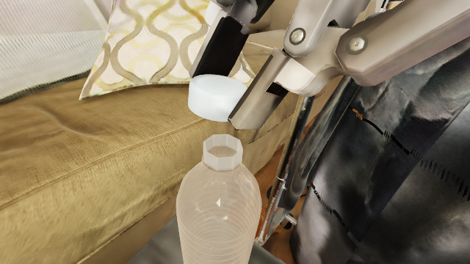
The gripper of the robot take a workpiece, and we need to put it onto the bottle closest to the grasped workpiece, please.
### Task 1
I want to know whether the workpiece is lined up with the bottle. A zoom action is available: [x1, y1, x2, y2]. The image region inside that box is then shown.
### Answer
[150, 70, 270, 190]
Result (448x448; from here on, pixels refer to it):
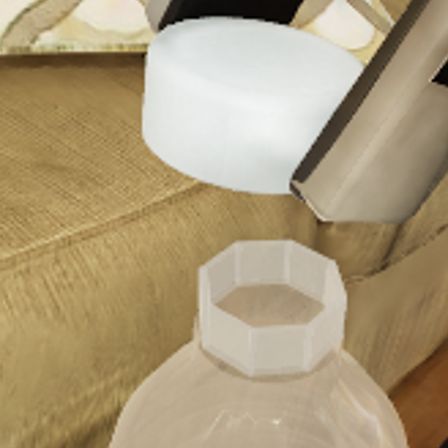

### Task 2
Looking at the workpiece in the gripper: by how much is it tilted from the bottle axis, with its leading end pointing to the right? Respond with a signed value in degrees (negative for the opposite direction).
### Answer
-5

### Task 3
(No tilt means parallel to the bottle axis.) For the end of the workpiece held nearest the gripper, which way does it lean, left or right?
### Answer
right

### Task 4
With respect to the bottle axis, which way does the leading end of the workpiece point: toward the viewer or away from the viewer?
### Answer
toward

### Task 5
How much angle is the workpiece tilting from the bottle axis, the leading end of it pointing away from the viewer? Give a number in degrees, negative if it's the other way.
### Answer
-4

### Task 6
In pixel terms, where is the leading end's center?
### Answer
(250, 140)

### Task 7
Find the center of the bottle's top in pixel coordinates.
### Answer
(272, 282)

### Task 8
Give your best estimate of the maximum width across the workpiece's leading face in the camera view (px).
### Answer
215 px

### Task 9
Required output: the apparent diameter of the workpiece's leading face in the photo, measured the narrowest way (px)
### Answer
95 px

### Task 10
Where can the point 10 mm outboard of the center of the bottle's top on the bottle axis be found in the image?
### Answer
(275, 232)

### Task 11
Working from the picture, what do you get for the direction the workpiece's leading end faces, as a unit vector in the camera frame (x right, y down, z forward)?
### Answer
[-0.18, 0.83, 0.52]

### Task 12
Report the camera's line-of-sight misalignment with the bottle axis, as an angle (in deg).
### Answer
50°

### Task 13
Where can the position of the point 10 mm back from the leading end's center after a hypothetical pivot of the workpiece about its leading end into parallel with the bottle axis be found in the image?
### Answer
(253, 75)

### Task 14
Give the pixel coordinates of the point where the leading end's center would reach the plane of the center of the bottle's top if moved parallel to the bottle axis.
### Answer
(244, 281)
